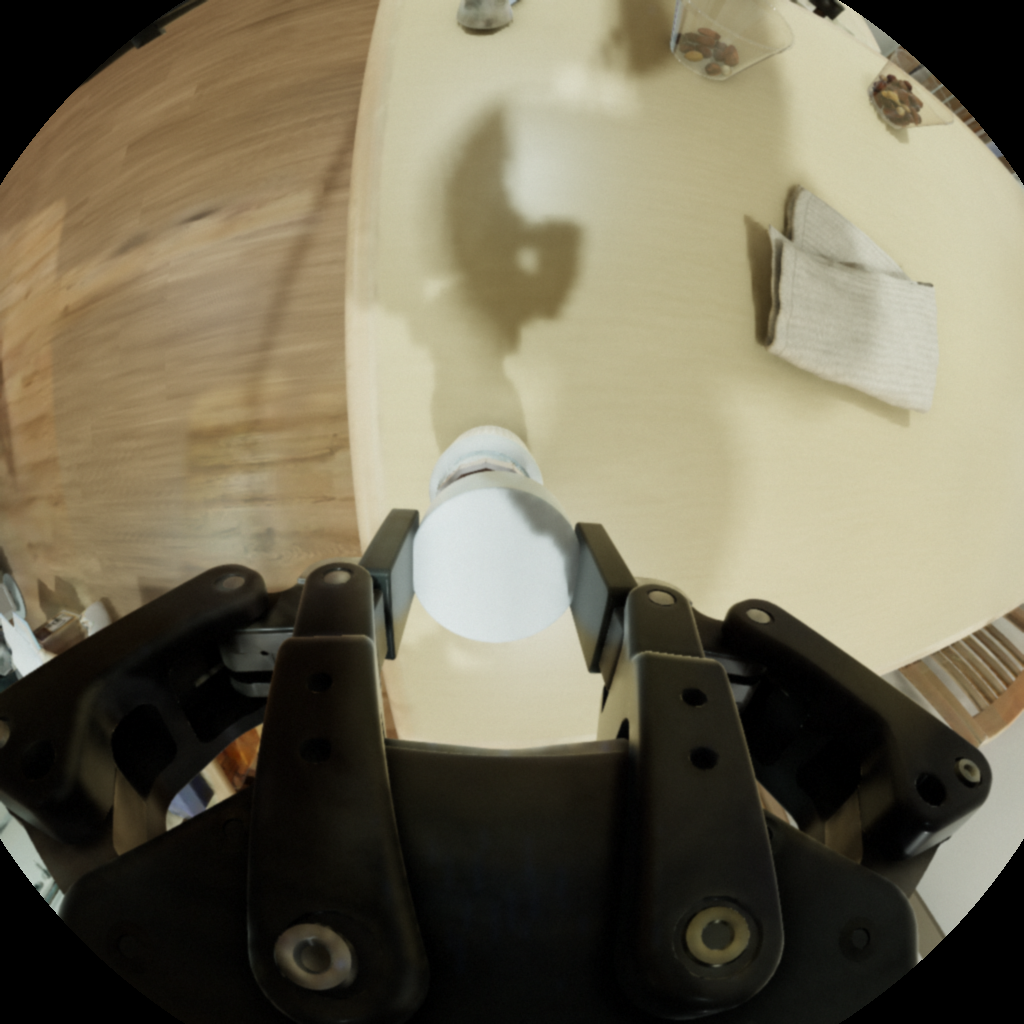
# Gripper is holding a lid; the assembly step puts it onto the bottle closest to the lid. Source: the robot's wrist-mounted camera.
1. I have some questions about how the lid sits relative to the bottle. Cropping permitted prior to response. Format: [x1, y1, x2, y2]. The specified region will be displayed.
[400, 460, 620, 680]
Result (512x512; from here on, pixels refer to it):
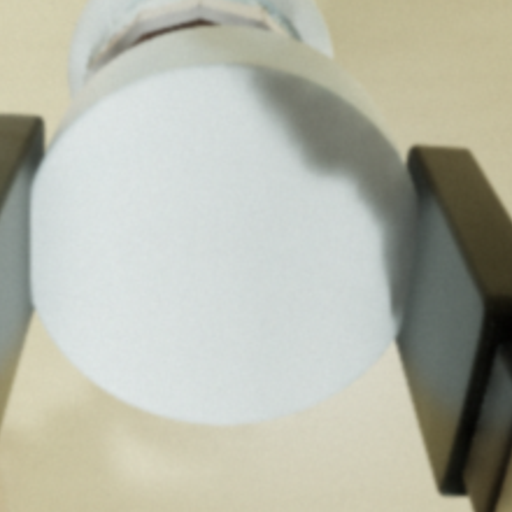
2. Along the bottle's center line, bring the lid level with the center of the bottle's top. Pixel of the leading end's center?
x=222, y=130
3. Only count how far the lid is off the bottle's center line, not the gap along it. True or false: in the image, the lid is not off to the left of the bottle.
True
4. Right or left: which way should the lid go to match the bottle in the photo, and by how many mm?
Left, 3.2 mm
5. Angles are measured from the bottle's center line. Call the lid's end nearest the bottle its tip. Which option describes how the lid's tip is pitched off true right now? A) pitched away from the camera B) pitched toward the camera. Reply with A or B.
B
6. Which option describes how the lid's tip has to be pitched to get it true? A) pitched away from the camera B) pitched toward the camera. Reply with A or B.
A
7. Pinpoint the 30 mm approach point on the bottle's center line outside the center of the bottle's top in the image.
x=197, y=197
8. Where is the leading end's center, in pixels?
x=223, y=200
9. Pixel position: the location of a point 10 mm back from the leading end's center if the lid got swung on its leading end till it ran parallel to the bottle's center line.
x=223, y=231
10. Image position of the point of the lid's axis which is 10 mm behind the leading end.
x=222, y=235
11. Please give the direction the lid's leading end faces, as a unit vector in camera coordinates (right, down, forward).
[-0.03, -0.32, 0.95]
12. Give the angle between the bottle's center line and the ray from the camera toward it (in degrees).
16
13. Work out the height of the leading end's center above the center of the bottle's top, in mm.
30.7
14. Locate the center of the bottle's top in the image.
x=201, y=129
